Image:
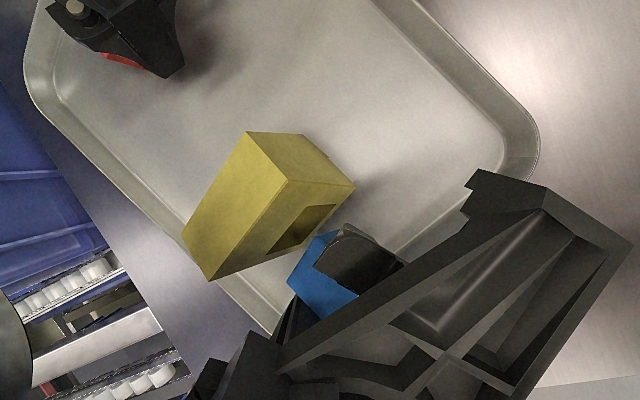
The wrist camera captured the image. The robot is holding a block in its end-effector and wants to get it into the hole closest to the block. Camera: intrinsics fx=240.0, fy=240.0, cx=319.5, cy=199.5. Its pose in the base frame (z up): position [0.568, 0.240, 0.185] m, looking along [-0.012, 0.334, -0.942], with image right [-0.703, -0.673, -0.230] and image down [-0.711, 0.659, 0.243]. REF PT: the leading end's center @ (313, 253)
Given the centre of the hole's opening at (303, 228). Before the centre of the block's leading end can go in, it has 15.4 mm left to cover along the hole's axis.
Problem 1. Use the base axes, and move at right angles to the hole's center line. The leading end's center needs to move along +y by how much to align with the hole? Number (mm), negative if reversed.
-8.1

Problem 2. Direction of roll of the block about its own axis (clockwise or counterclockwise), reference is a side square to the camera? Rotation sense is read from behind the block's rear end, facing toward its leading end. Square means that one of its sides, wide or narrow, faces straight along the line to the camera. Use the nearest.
counterclockwise

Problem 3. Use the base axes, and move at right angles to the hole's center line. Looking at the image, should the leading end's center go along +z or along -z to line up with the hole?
+z

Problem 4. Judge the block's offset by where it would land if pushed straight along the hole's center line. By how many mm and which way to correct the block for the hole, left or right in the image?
5.1 mm right

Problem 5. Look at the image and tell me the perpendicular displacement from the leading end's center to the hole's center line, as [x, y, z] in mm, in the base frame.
[2.0, -8.1, 4.0]

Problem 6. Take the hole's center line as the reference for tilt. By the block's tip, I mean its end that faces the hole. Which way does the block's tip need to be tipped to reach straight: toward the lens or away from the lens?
Toward the lens, by 5°.

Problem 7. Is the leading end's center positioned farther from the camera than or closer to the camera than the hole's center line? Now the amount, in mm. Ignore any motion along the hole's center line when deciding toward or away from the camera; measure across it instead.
Unclear from this view: somewhere between 5.0 mm farther and 15.0 mm farther. A closer look or another angle would help.

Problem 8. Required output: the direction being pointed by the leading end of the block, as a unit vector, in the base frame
[0.92, 0.23, -0.33]
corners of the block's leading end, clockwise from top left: (314, 235), (339, 227), (313, 267), (284, 282)
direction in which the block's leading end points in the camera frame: [-0.72, -0.58, 0.37]
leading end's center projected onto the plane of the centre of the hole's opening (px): (299, 235)
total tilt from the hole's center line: 9 degrees
